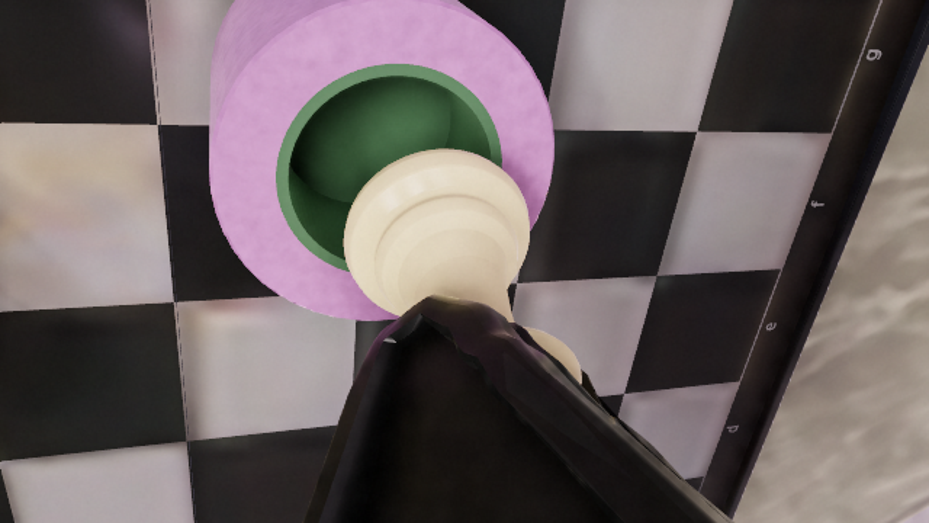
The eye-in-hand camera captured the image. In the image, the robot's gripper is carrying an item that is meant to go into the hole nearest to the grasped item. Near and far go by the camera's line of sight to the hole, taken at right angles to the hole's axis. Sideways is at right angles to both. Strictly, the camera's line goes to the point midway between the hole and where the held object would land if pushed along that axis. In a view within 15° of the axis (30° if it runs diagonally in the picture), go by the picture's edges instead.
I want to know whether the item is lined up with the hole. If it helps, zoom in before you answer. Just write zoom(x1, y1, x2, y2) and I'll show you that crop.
zoom(180, 0, 670, 490)
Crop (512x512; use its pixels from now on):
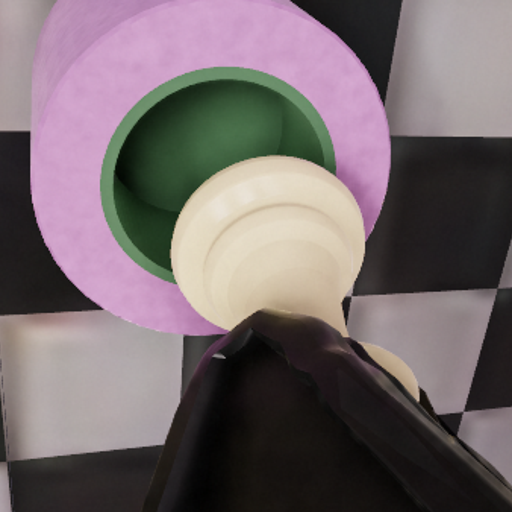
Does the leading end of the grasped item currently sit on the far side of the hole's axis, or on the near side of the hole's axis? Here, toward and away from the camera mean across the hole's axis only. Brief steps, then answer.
Leading end at (266, 240), hole at (222, 186)
Gap along the axis ≈ 1.7 mm
Pushed straight in, it lands at (263, 234)
Its miss has a component of 61.4 px to the far side
Scale that way ≈ 6.84 px/mm
Offset = 61.4 / 6.84 = 9.0 mm
Answer: Far side
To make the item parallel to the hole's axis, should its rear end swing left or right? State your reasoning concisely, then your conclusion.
Leading end at (266, 240)
10 mm back along its center line: (282, 283)
If it were straight, that would be at (286, 278)
The difference has a component of 5.8 px left
At about 8.32 px/mm, that's 5.8 / 8.32 = 0.7 mm
Its rear end leans asin(0.7 / 10) = 4° that way, so its leading end points right
Answer: Right
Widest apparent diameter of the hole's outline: 215 px
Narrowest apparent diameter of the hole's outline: 195 px
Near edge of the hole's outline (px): (173, 92)
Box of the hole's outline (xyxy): [113, 80, 325, 279]
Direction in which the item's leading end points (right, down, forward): [-0.23, -0.55, 0.80]
